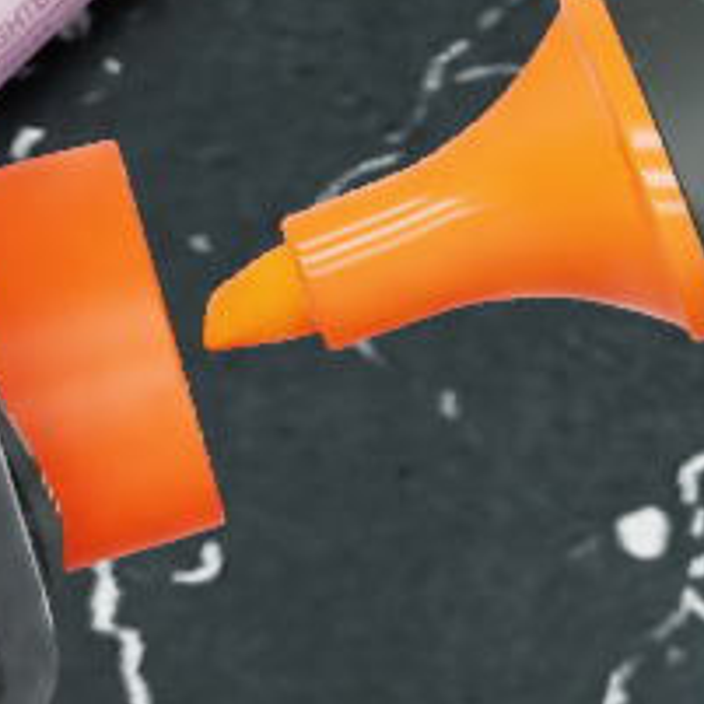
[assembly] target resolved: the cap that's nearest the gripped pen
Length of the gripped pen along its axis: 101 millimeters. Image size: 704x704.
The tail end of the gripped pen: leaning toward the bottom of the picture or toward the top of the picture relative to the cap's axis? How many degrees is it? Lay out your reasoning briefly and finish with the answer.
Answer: Leading end at (199, 326)
20 mm back along its center line: (536, 199)
If it were straight, that would be at (545, 231)
The difference has a component of 33.0 px toward the top of the picture
At about 18.03 px/mm, that's 33.0 / 18.03 = 1.8 mm
Its tail end leans asin(1.8 / 20) = 5° that way, so its leading end points toward the bottom of the picture
Answer: 5 deg up
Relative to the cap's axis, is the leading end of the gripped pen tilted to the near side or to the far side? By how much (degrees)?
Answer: 5 deg to the far side
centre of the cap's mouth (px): (169, 328)
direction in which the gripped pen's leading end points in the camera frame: [-0.94, 0.35, 0.00]
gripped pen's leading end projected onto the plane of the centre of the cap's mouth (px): (171, 334)
